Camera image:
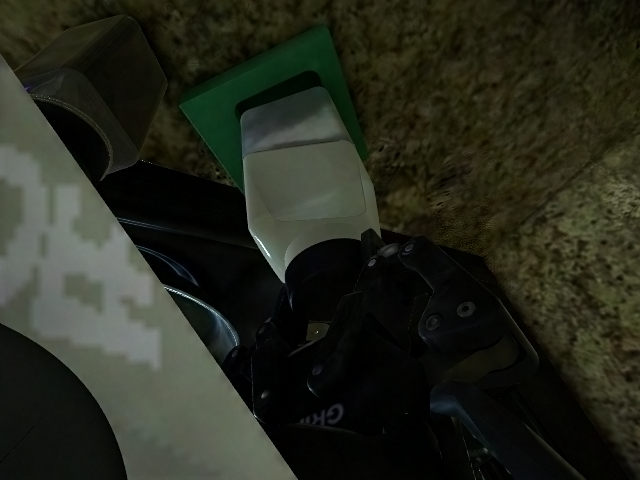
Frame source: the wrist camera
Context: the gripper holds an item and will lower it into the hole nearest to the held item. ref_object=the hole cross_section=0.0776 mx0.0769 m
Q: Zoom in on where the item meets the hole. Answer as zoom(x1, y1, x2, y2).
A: zoom(100, 50, 430, 380)
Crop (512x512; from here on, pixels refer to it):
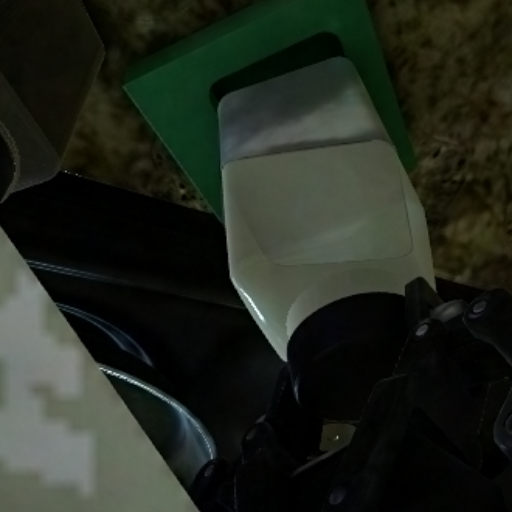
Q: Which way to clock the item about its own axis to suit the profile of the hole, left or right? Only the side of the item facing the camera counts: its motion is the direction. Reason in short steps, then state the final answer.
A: Across its leading end, its midline runs from (239,154) to (362,113)
Matched to the hole, that would run from (242,160) to (360,106)
So it's rolled about 7° right
Answer: left
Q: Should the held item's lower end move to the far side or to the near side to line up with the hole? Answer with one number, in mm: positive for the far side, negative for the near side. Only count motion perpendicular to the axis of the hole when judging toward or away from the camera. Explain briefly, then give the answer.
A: Leading end at (300,133), hole at (296,120)
Gap along the axis ≈ 7.2 mm
Pushed straight in, it lands at (299,127)
Its miss has a component of 7.5 px to the far side
Scale that way ≈ 1.64 px/mm
Offset = 7.5 / 1.64 = 4.6 mm
Answer: -4.6
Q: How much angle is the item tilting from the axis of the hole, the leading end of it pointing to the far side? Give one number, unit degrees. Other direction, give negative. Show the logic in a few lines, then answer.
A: If it were straight, the item would be seen about 28° from end-on
It's seen about 32° from end-on
Its tail end leans 32 - 28 = 4° to the far side, so its leading end points to the near side
Answer: -4
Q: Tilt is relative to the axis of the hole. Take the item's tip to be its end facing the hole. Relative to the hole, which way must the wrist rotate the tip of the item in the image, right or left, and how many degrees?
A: Right, 2 degrees
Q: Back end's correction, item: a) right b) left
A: b
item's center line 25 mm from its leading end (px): (307,158)
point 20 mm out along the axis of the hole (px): (300,138)
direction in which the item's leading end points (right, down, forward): [-0.20, -0.73, 0.65]
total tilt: 4°
